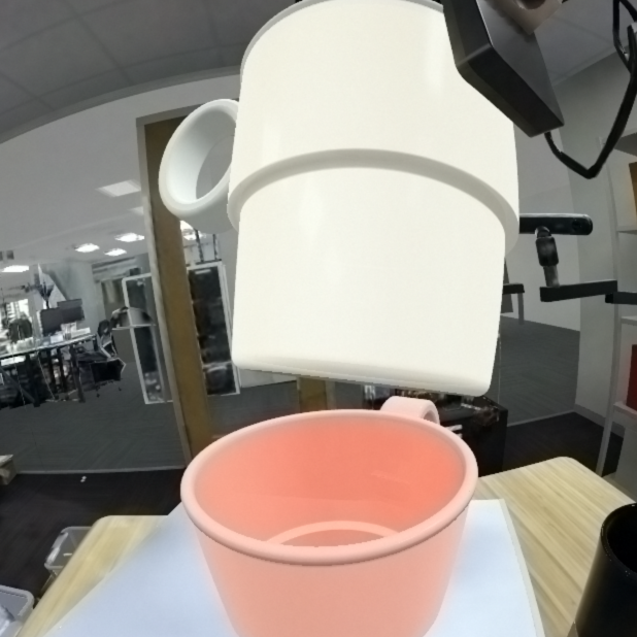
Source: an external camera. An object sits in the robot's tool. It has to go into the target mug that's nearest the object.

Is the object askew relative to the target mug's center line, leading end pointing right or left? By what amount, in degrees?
left, 11°

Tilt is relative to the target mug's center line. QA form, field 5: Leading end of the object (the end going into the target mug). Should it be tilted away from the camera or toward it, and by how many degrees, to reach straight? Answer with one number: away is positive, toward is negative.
16°

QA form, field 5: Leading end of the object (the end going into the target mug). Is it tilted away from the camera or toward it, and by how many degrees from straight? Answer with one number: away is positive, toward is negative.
-16°

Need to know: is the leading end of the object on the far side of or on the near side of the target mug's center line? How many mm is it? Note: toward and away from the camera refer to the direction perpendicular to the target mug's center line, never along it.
near side, 5.1 mm
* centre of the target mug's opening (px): (327, 458)
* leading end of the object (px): (359, 383)
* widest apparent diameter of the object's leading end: 258 px
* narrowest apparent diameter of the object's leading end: 4 px
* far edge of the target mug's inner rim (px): (329, 412)
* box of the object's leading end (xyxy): [231, 367, 487, 397]
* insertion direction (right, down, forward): [0.11, 0.97, 0.22]
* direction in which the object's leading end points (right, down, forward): [-0.12, 0.99, -0.02]
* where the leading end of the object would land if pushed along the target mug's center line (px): (362, 467)
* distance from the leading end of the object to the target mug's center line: 8.7 mm
